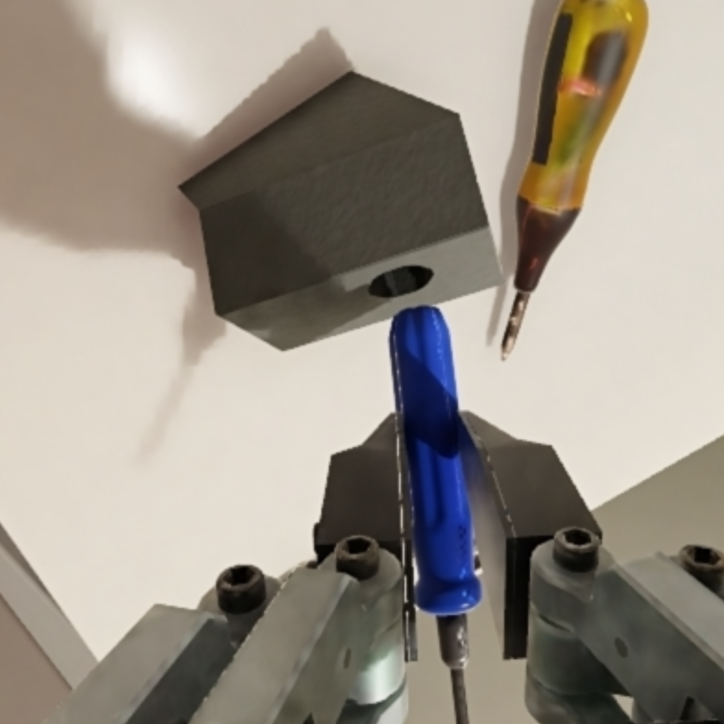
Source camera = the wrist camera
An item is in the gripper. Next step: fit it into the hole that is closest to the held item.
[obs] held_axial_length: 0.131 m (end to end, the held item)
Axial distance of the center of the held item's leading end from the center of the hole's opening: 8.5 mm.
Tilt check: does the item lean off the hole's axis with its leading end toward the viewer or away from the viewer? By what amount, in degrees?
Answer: toward, 6°
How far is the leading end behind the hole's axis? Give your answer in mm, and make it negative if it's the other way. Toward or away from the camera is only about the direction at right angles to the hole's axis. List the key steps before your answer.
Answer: Leading end at (416, 309), hole at (400, 282)
Gap along the axis ≈ 8.5 mm
Pushed straight in, it lands at (408, 276)
Its miss has a component of 4.1 px toward the viewer
Scale that way ≈ 1.77 px/mm
Offset = 4.1 / 1.77 = 2.3 mm
Answer: -2.3
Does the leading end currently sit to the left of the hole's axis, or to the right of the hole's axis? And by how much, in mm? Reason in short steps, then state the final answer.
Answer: Leading end at (416, 309), hole at (400, 282)
Gap along the axis ≈ 8.5 mm
Pushed straight in, it lands at (408, 276)
Its miss has a component of 9.2 px to the right
Scale that way ≈ 4.28 px/mm
Offset = 9.2 / 4.28 = 2.1 mm
Answer: right, 2.1 mm
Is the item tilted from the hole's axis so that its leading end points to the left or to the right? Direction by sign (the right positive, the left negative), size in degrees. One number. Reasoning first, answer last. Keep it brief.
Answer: Leading end at (416, 309)
50 mm back along its center line: (441, 530)
If it were straight, that would be at (467, 526)
The difference has a component of 26.7 px to the left
At about 4.63 px/mm, that's 26.7 / 4.63 = 5.8 mm
Its back end leans asin(5.8 / 50) = 7° that way, so its leading end points to the right
Answer: 7
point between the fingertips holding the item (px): (428, 421)
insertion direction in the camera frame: [-0.21, -0.95, 0.22]
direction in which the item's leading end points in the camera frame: [-0.11, -0.99, 0.10]
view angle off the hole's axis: 66°
